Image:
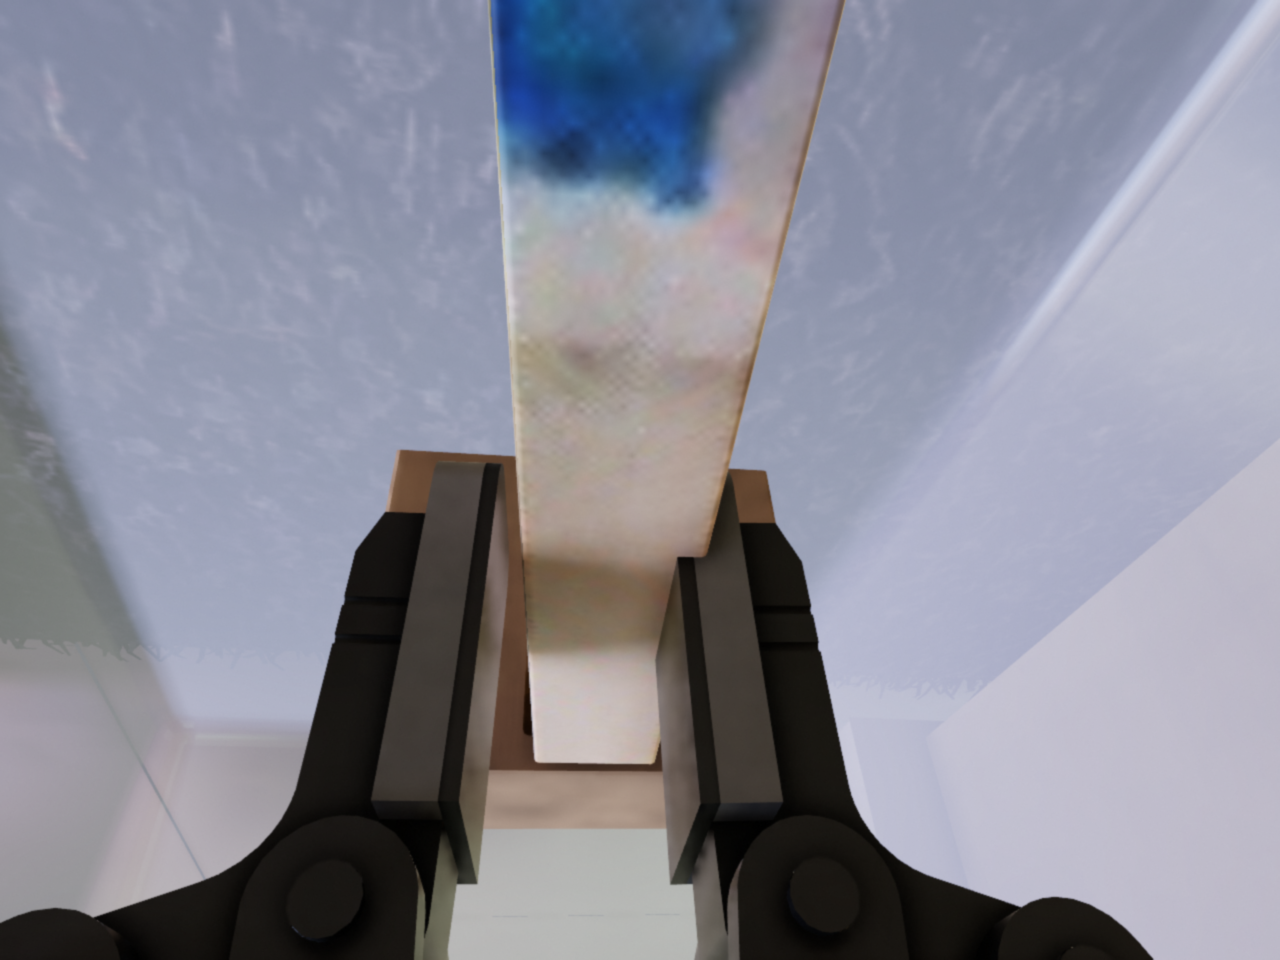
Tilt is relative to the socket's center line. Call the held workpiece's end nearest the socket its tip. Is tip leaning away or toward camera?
away
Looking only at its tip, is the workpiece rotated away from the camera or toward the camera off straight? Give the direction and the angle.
Away from the camera, 2.0°
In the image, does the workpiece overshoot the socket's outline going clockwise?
Yes.
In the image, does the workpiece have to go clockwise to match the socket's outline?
No.
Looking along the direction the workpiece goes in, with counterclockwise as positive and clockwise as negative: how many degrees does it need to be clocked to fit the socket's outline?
1.5°
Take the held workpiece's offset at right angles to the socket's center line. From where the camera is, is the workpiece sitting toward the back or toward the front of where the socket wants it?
front
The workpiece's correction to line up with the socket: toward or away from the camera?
Away
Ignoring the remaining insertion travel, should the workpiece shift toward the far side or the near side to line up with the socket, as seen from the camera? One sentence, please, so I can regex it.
It should shift toward the far side.
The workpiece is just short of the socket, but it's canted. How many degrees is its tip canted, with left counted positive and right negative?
-3.0°
